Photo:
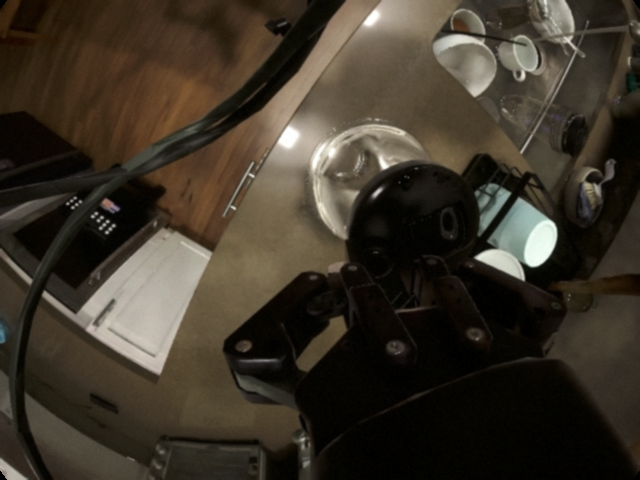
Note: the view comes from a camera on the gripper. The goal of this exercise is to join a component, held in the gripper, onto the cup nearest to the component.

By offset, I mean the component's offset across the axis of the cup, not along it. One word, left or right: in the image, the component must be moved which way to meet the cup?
left
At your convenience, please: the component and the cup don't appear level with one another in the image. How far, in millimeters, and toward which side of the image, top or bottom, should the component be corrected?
Toward the top, 22 mm
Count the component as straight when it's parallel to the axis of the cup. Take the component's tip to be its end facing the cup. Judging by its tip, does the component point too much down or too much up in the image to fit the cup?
up
